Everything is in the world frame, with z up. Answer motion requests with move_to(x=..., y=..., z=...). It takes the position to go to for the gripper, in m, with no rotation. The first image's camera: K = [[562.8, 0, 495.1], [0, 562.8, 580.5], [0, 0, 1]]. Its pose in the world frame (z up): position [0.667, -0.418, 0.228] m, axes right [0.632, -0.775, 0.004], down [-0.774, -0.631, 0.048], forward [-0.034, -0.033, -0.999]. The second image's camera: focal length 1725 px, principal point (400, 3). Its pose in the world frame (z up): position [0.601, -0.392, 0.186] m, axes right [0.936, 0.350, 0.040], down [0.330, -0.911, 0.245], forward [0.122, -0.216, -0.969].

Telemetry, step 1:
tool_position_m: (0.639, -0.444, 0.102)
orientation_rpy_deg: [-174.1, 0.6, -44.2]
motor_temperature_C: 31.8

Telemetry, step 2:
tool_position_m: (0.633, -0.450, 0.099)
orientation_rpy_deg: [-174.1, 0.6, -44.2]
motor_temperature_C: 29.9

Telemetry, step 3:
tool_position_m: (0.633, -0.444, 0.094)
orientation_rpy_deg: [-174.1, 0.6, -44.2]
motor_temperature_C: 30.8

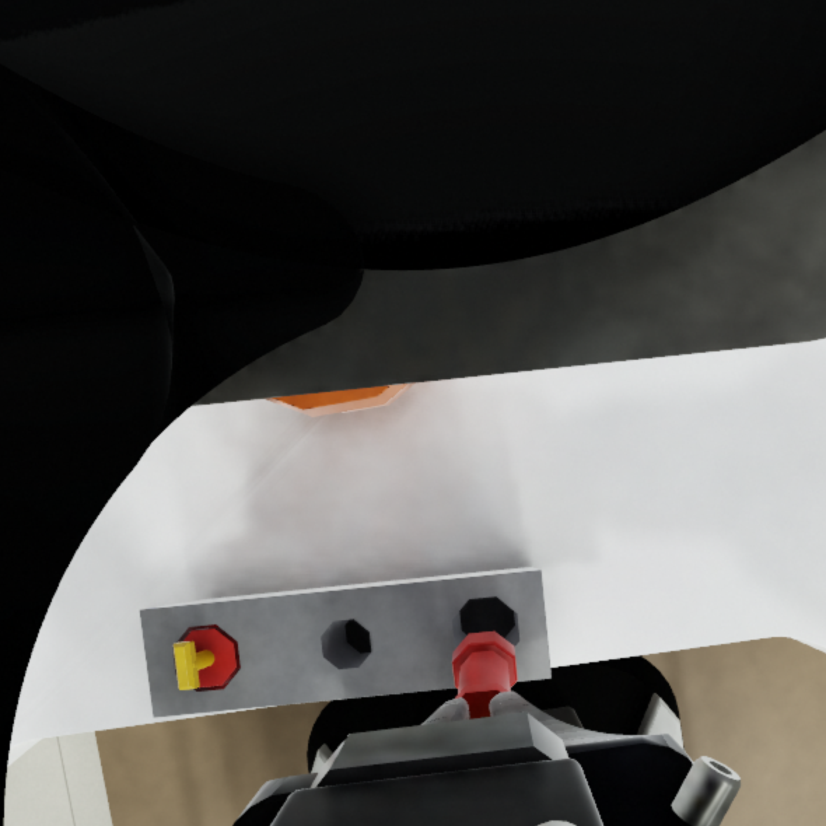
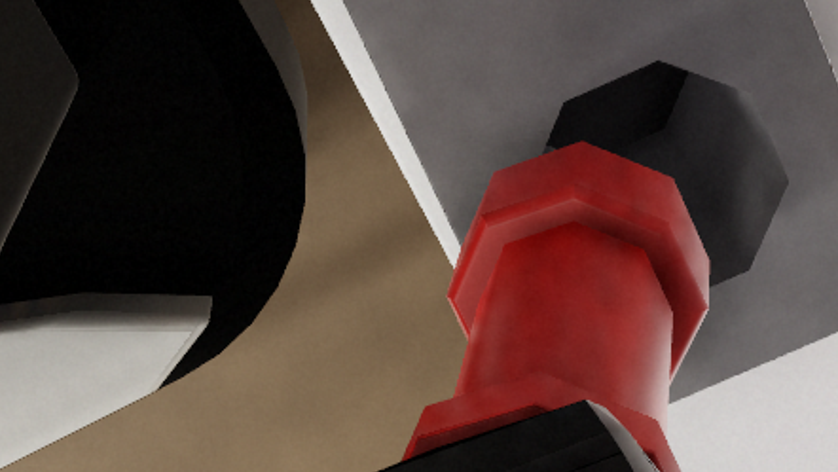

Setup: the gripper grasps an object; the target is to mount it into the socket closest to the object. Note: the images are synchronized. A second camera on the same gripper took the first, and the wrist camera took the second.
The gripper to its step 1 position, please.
move_to(x=0.639, y=-0.444, z=0.102)
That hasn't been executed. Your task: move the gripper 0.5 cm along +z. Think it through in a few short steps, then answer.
Now at (0.633, -0.444, 0.094)
Move by (0.000, 0.000, 0.005)
x: 0.633 + 0.000 = 0.633
y: -0.444 + 0.000 = -0.444
z: 0.094 + 0.005 = 0.099
=> move_to(x=0.633, y=-0.444, z=0.099)
